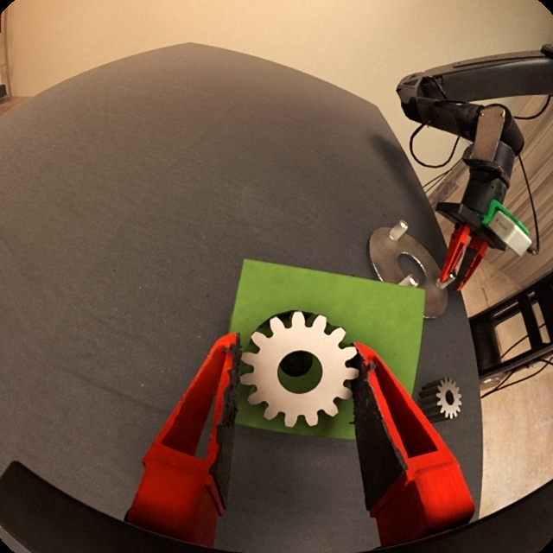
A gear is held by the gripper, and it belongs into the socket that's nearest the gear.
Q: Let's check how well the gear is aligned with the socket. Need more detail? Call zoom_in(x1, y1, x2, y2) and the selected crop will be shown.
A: zoom_in(210, 230, 410, 430)
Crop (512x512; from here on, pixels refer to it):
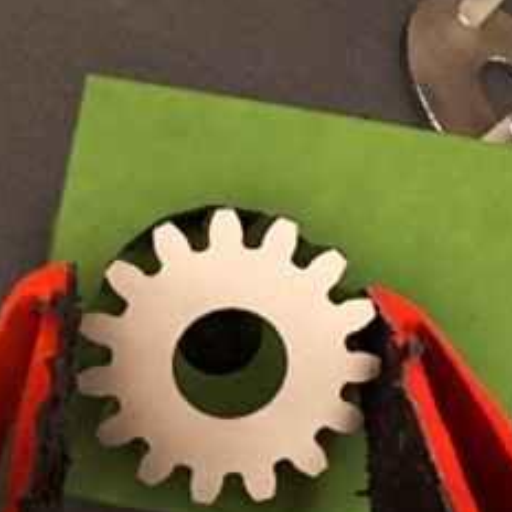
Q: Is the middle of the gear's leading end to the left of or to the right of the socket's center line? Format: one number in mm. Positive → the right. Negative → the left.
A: 0
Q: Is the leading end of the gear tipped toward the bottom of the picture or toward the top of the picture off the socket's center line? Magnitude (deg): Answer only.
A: up, 3°
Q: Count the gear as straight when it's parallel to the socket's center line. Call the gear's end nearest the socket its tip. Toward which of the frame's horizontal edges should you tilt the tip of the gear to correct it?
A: Toward the bottom edge
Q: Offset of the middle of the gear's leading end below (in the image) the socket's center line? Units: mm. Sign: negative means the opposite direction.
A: 0
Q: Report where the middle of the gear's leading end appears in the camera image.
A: (219, 333)
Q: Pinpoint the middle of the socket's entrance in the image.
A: (217, 329)
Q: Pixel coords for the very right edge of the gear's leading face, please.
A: (340, 328)
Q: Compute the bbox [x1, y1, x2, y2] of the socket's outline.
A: [93, 205, 340, 448]
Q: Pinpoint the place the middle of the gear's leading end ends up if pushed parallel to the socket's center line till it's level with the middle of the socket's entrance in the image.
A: (218, 331)
